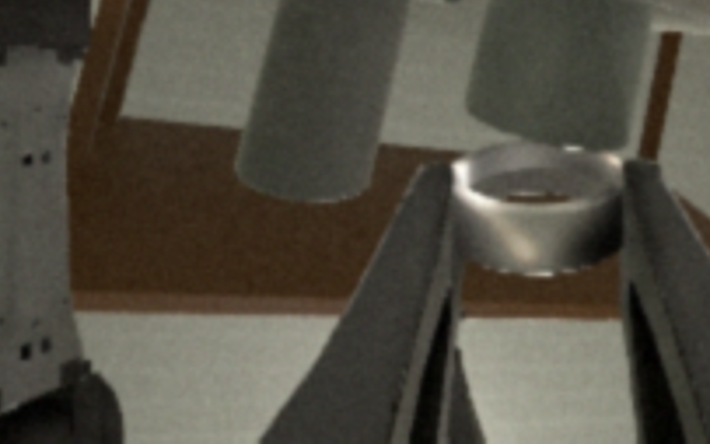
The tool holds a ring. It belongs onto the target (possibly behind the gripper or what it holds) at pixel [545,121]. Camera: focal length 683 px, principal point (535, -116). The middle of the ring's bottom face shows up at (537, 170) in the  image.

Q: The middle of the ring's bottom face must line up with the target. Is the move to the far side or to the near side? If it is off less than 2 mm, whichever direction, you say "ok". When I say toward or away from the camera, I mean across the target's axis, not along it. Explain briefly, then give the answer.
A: Leading end at (537, 170), target at (545, 121)
Gap along the axis ≈ 5.1 mm
Pushed straight on, it lands at (545, 134)
Its miss has a component of 12.7 px to the near side
Scale that way ≈ 1.72 px/mm
Offset = 12.7 / 1.72 = 7.4 mm
=> far side

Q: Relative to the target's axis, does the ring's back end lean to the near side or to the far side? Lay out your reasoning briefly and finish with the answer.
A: Leading end at (537, 170)
10 mm back along its center line: (538, 241)
If it were straight, that would be at (522, 241)
The difference has a component of 2.2 px to the far side
At about 2.97 px/mm, that's 2.2 / 2.97 = 0.7 mm
Its back end leans asin(0.7 / 10) = 4° that way, so its leading end points to the near side
=> far side

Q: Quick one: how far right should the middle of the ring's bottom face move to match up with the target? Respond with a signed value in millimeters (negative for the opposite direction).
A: -0.4

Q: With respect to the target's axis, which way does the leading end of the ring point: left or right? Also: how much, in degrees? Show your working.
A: Leading end at (537, 170)
10 mm back along its center line: (538, 241)
If it were straight, that would be at (522, 241)
The difference has a component of 15.3 px right
At about 7.07 px/mm, that's 15.3 / 7.07 = 2.2 mm
Its back end leans asin(2.2 / 10) = 13° that way, so its leading end points left
=> left, 13 degrees

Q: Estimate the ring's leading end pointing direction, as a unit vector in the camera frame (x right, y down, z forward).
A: [-0.01, -1.00, 0.03]

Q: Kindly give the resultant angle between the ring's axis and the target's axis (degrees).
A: 13 degrees
